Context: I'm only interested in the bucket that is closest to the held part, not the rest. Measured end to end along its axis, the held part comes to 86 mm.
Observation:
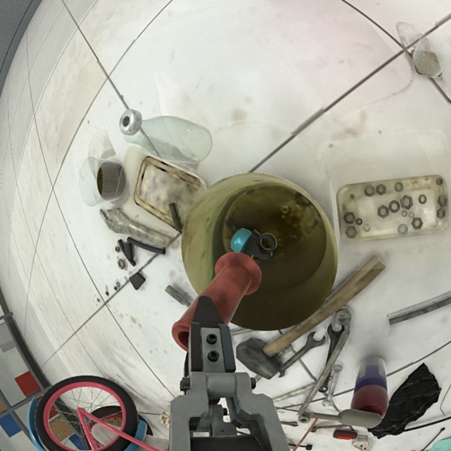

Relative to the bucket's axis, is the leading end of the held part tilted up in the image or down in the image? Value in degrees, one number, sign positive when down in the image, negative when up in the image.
-8
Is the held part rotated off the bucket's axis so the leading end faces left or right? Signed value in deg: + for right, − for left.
-3
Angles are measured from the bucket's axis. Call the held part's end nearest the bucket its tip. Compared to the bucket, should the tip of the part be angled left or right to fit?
Right.
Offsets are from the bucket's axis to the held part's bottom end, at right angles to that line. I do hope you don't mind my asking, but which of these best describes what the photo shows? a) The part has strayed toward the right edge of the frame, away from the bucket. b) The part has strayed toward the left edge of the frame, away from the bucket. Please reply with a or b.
b
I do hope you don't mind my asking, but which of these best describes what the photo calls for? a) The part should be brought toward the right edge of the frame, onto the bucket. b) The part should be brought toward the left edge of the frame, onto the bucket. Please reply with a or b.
a
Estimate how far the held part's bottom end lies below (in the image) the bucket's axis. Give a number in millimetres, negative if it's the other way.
6
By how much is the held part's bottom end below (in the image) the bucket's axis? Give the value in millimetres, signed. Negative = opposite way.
6
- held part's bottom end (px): (238, 273)
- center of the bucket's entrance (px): (251, 259)
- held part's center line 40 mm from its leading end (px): (220, 299)
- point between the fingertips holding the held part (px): (201, 311)
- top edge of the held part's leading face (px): (237, 251)
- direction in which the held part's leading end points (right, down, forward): [0.38, -0.32, 0.87]
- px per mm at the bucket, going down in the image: 1.0
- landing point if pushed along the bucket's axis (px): (247, 264)
